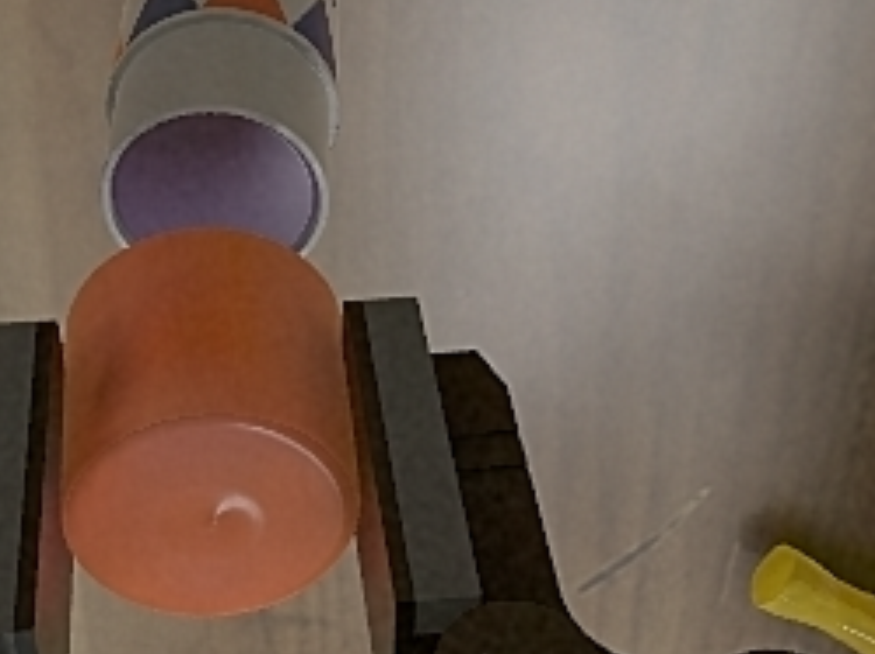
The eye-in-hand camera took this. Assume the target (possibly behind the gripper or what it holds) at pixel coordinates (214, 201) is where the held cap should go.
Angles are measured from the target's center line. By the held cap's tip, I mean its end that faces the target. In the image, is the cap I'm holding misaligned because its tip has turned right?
No
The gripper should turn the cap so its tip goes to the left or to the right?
So the tip goes to the right.
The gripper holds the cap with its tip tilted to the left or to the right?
The tip is tilted to the left.
